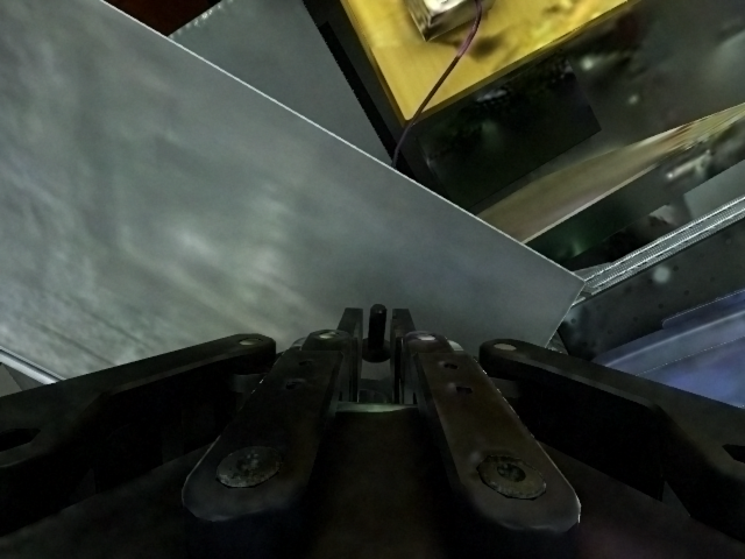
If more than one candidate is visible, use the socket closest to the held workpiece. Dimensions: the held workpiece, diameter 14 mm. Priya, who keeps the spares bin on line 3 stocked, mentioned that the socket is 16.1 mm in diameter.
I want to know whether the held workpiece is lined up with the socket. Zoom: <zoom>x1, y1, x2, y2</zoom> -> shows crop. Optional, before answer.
<zoom>280, 300, 460, 480</zoom>
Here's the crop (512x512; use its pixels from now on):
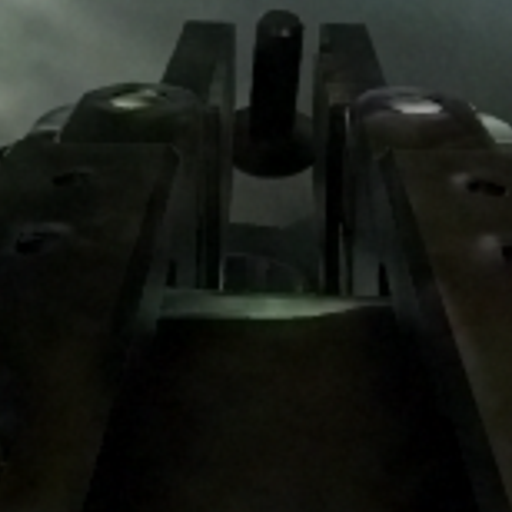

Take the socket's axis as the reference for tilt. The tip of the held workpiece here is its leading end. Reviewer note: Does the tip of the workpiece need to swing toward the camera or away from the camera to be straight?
The tip needs to swing 18° toward the camera.

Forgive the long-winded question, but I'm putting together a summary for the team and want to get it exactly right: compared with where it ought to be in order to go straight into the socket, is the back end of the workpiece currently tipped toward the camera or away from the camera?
Toward

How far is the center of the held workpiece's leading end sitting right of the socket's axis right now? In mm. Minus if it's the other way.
2.3

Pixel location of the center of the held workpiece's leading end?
(268, 161)

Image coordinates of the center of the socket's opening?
(241, 282)

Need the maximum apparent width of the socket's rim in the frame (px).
120 px

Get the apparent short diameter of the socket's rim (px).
54 px

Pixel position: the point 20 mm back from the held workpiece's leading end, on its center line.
(278, 30)

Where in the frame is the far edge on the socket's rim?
(244, 257)

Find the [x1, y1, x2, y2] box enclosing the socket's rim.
[181, 256, 301, 311]

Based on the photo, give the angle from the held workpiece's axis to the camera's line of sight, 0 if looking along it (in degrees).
53 degrees

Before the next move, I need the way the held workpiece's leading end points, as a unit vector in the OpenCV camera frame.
[-0.06, 0.91, 0.41]

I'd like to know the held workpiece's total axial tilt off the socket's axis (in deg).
18 degrees
